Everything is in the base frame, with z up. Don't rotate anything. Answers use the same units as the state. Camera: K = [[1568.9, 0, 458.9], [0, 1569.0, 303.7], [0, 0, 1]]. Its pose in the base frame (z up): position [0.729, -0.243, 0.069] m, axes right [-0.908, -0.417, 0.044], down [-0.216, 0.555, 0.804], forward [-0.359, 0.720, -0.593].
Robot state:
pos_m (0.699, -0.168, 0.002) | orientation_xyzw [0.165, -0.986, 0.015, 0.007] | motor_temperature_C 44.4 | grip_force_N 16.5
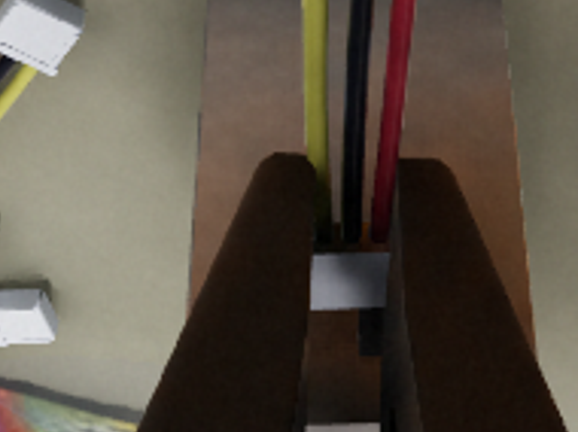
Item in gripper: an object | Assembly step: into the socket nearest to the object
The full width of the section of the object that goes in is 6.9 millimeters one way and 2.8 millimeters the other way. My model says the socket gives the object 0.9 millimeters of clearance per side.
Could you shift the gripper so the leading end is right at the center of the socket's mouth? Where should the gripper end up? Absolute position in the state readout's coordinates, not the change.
(0.692, -0.165, 0.001)
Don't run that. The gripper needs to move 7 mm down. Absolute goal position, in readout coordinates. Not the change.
(0.699, -0.168, -0.005)
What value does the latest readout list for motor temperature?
44.4 C
